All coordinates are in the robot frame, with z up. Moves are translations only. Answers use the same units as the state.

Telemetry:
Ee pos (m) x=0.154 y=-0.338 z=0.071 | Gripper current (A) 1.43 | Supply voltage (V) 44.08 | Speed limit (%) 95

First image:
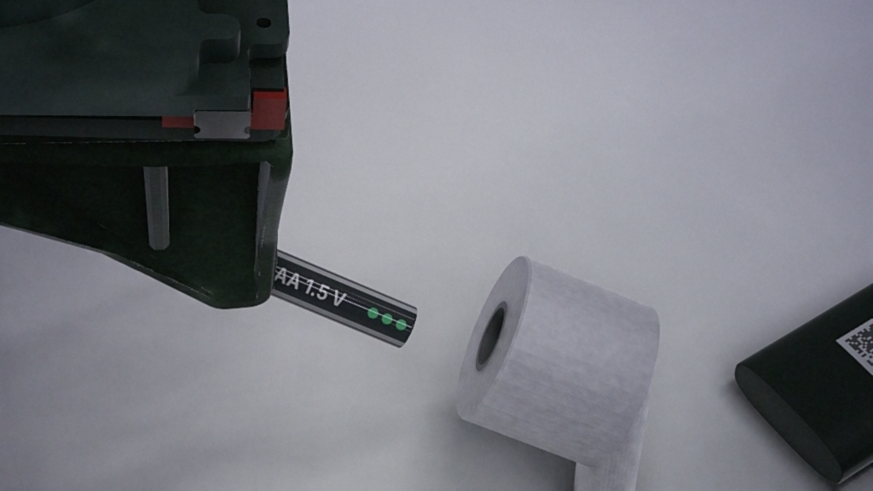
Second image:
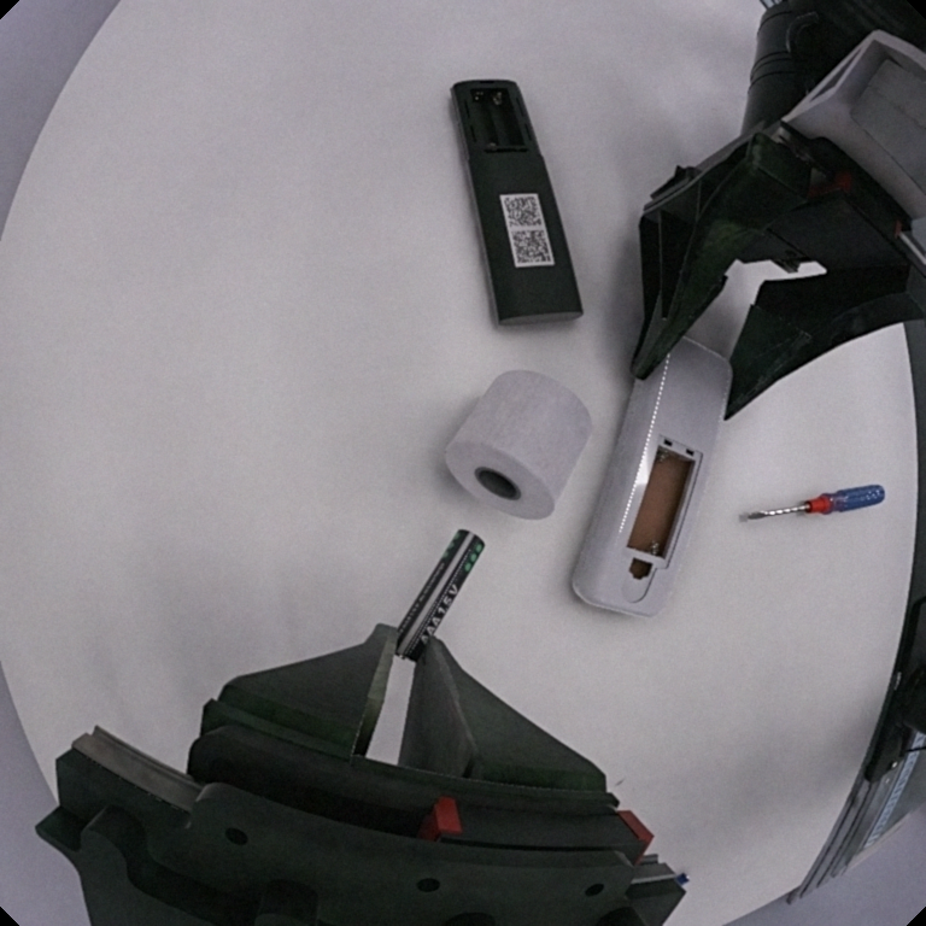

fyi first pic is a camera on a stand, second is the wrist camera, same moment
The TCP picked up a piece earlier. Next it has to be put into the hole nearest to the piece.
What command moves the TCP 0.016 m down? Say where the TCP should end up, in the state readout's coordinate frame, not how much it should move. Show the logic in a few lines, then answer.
Now at x=0.154 y=-0.338 z=0.071
Move by x=0.000 y=0.000 z=-0.016
x: 0.154 + 0.000 = 0.154
y: -0.338 + 0.000 = -0.338
z: 0.071 - 0.016 = 0.055
=> x=0.154 y=-0.338 z=0.055
